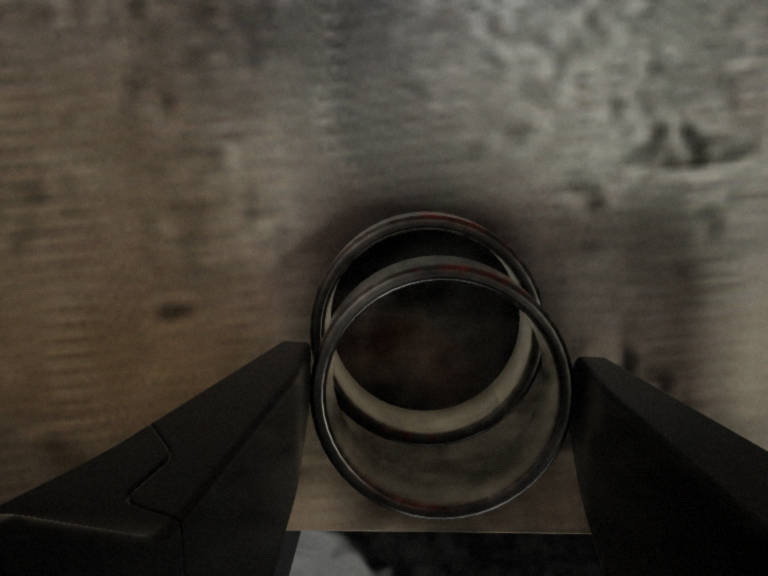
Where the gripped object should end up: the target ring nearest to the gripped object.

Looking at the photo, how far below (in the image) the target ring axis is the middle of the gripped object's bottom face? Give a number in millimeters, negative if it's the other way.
6.0

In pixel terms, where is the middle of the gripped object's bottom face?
(437, 373)

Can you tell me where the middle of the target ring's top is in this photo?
(427, 334)

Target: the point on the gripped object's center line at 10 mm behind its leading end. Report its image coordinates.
(441, 392)

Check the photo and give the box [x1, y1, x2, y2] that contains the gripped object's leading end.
[317, 255, 556, 486]

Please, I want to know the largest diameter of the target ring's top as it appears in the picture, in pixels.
239 px

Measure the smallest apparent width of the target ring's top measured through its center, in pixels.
230 px

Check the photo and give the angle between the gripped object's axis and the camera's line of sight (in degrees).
16.1°

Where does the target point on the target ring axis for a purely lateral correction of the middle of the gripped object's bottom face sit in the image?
(428, 336)

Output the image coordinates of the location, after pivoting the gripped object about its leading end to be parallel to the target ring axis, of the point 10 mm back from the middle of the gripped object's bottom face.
(441, 392)

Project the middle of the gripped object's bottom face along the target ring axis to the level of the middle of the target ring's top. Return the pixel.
(436, 370)
